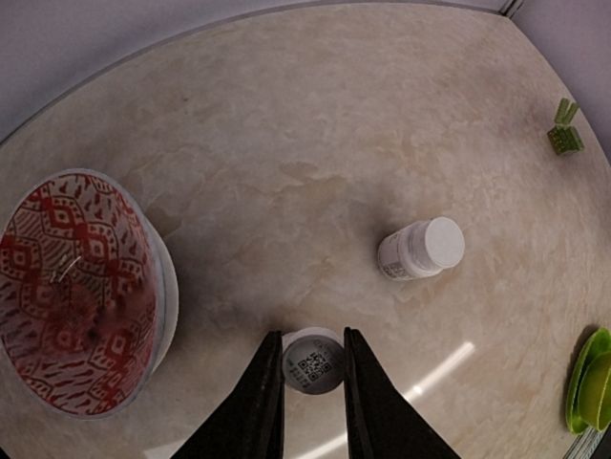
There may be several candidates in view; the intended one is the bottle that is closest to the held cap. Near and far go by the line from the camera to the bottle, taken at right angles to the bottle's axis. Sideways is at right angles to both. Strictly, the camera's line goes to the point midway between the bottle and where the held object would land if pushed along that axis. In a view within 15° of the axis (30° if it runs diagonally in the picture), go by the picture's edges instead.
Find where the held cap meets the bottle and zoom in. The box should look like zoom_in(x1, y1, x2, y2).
zoom_in(240, 260, 410, 430)
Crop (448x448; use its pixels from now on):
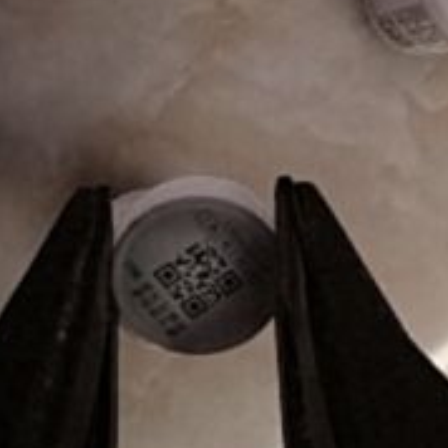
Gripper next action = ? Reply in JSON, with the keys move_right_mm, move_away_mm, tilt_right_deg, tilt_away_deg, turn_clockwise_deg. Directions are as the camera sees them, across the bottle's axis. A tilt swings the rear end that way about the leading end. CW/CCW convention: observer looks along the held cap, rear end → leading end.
{"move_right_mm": -7.4, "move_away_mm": 10.4, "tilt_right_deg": 12, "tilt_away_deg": 1, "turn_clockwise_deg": 0}
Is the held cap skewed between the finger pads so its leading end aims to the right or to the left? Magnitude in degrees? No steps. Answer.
1° right
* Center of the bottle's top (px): [174, 297]
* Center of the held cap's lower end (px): [199, 255]
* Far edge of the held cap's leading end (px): [239, 319]
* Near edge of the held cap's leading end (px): [157, 185]
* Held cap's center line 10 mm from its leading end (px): [198, 276]
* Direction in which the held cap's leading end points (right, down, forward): [0.05, 0.15, 0.99]
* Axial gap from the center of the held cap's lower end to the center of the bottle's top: 19.5 mm
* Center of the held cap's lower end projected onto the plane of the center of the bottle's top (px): [181, 231]
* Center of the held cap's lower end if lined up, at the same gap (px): [191, 330]
